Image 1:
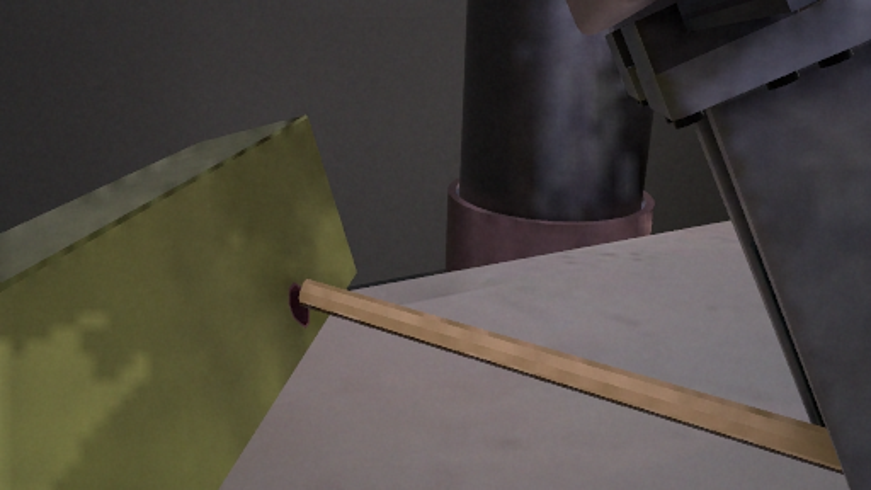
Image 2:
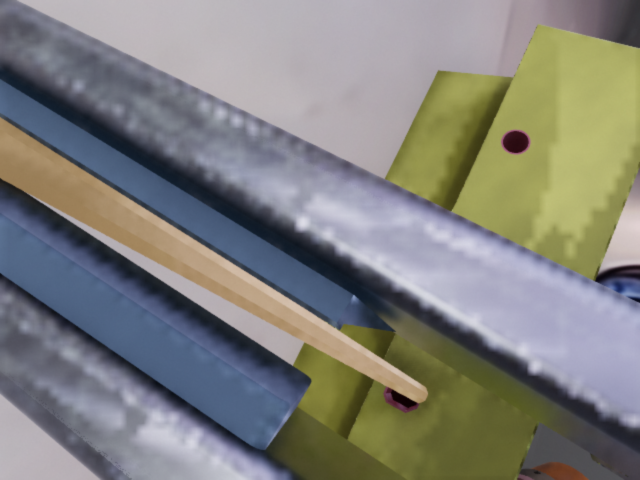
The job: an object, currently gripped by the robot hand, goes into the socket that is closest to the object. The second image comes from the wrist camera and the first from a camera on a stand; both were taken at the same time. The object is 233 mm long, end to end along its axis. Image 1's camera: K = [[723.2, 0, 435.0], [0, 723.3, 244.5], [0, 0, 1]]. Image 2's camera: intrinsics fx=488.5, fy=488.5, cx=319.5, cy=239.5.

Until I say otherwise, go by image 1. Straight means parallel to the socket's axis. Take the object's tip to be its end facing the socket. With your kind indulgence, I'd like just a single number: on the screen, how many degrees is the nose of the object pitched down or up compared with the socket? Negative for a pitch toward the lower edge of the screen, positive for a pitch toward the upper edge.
+28°
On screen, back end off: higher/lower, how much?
Lower, 28°
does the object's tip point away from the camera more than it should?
no
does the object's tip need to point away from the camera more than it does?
yes
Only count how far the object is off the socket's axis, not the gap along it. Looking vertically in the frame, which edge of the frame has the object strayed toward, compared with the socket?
The top edge
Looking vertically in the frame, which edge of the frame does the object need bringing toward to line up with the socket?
The bottom edge
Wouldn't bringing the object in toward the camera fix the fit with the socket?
No
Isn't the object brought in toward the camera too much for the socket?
Yes
